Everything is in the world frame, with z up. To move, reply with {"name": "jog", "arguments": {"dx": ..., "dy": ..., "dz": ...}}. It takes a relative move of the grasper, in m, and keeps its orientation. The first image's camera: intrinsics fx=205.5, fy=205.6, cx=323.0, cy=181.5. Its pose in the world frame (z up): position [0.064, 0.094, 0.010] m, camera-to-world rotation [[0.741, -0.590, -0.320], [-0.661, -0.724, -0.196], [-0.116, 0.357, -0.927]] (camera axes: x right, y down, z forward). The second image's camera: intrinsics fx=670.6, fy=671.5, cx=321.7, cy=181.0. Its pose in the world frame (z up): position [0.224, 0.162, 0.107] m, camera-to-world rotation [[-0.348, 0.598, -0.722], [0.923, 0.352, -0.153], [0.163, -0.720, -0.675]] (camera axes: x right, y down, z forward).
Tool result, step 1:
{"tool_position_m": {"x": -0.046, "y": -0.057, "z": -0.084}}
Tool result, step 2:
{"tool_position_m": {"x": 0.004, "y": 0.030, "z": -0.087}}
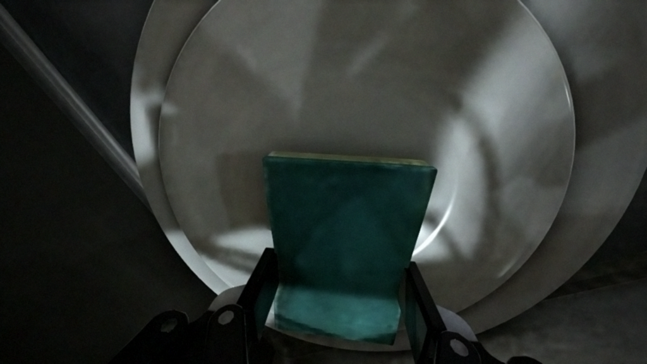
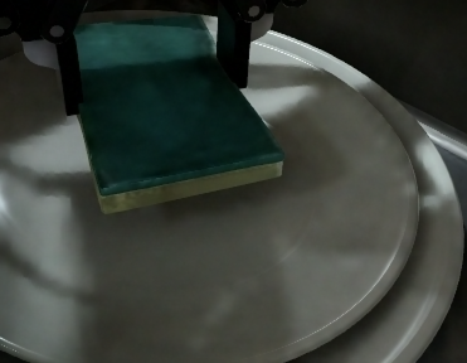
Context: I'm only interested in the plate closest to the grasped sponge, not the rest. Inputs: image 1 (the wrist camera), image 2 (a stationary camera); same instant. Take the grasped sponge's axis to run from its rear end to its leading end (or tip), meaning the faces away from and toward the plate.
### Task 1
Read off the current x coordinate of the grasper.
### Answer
0.004
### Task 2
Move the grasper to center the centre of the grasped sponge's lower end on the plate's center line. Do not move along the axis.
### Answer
{"name": "jog", "arguments": {"dx": 0.020, "dy": 0.021, "dz": 0.000}}
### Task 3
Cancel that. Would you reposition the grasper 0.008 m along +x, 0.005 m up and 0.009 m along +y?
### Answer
{"name": "jog", "arguments": {"dx": 0.008, "dy": 0.009, "dz": 0.005}}
